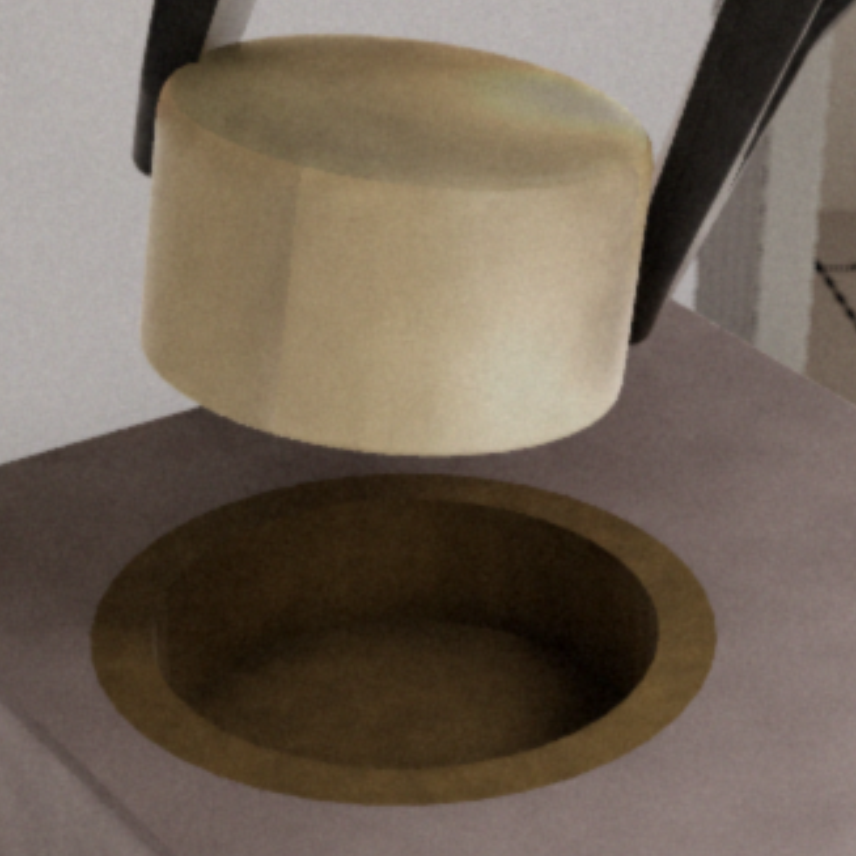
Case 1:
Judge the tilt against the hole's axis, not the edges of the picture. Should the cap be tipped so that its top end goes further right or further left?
left

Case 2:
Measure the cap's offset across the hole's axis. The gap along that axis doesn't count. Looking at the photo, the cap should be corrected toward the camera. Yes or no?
No

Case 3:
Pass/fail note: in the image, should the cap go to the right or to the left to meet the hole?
To the right

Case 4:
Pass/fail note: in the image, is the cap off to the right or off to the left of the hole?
Off to the left

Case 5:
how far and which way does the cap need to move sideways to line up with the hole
1.6 mm right

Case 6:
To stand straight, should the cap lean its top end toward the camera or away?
toward
